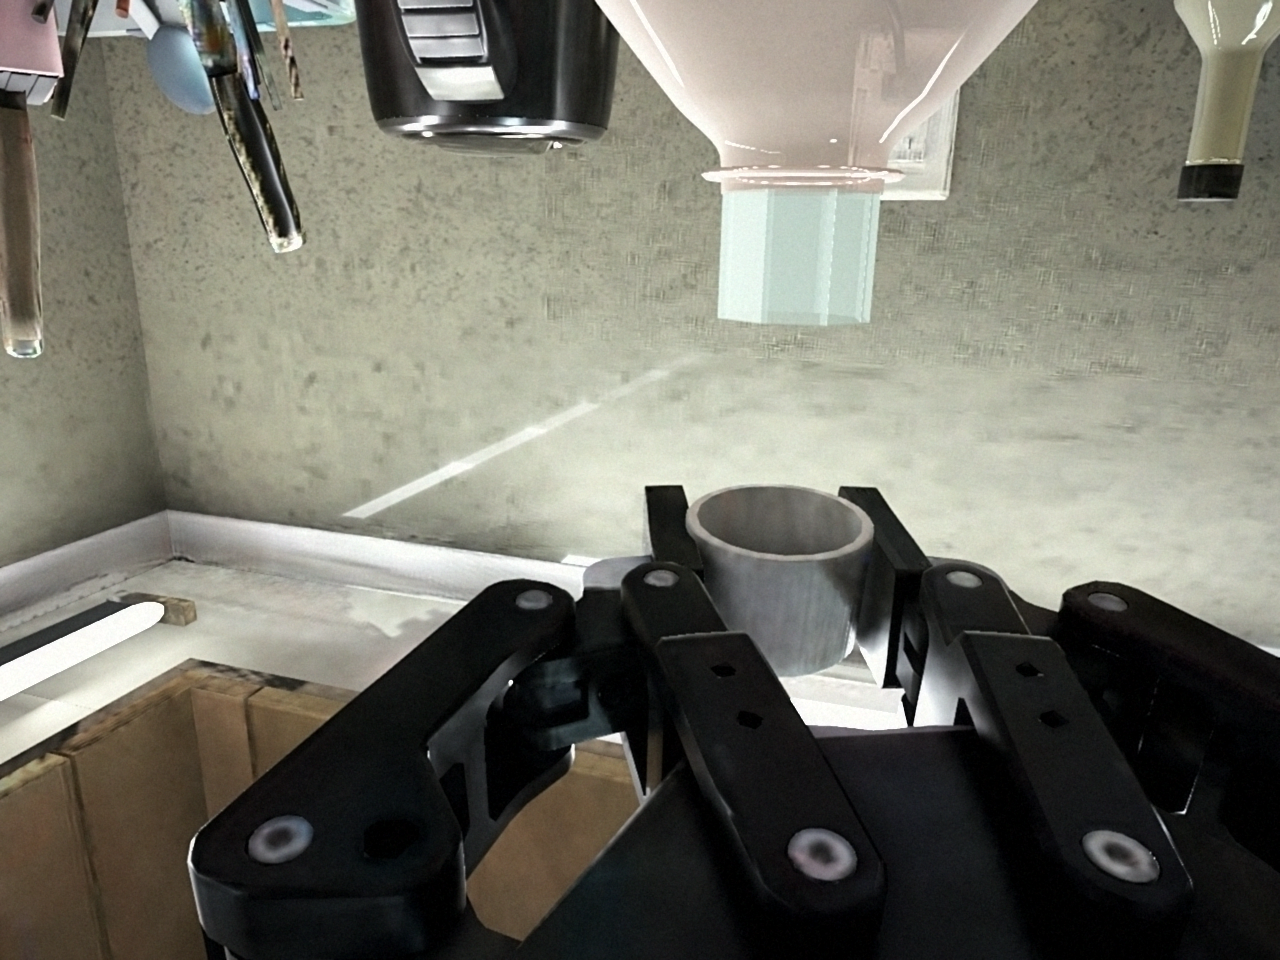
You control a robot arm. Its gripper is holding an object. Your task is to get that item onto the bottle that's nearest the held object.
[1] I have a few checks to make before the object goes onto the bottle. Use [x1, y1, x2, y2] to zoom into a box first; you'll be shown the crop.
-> [520, 240, 1030, 750]
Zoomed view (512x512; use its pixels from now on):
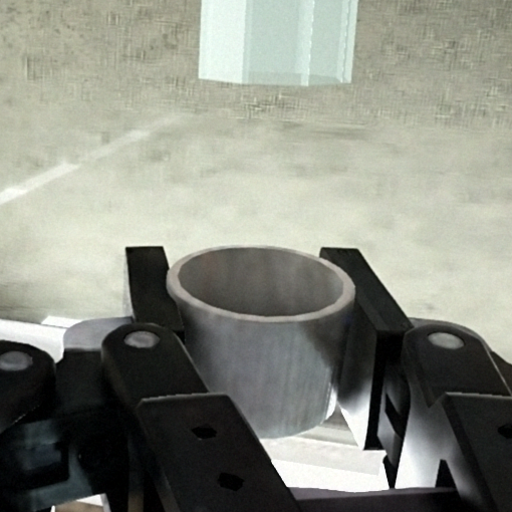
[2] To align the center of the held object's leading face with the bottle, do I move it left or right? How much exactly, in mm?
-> Left, 0.1 mm
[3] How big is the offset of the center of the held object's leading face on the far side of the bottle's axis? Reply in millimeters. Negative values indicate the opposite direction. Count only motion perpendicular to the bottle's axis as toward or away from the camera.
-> -9.7
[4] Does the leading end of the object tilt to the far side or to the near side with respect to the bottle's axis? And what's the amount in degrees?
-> Near side, 7°
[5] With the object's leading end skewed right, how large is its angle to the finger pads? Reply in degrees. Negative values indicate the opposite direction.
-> 0
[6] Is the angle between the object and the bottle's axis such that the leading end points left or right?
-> Right
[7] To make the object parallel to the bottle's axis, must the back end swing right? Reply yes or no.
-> Yes
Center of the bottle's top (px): (272, 77)
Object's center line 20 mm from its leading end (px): (250, 378)
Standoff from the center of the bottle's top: 33.1 mm
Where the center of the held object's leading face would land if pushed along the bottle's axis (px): (272, 83)
